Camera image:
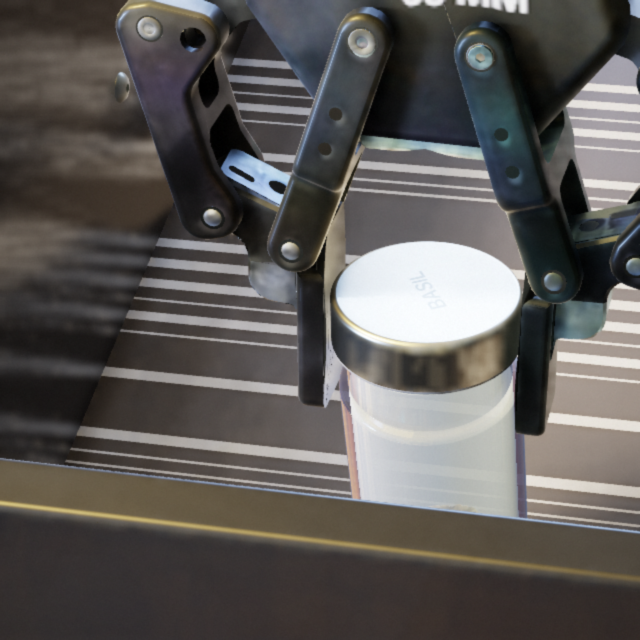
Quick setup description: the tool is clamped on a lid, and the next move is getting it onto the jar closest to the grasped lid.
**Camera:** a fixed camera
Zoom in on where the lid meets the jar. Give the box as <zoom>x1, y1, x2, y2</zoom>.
<zoom>260, 230, 600, 570</zoom>
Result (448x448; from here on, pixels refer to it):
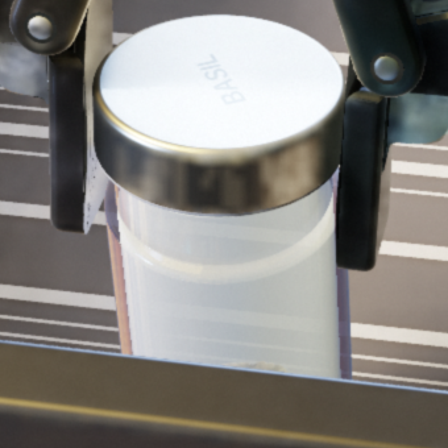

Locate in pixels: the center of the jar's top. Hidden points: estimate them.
(223, 187)

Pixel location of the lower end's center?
(219, 144)

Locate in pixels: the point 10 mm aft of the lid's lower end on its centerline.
(219, 97)

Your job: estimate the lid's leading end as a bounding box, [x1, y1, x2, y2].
[94, 75, 344, 217]

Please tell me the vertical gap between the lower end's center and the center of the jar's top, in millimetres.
13

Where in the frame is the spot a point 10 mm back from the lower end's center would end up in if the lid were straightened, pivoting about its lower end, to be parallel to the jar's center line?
(216, 103)

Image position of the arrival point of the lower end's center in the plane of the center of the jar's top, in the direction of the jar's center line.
(223, 194)

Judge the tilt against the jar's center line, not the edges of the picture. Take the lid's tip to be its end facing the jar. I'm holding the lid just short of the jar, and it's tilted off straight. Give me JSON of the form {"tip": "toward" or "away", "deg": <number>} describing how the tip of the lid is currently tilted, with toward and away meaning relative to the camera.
{"tip": "toward", "deg": 9}

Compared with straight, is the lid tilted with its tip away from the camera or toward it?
It's tilted with its tip toward the camera.

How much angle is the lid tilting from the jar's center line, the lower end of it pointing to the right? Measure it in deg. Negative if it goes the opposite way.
-4

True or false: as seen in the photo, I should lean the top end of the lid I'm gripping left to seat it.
True

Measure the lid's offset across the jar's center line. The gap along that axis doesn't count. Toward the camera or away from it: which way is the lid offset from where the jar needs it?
Toward

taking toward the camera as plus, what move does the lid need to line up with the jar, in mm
-2 mm
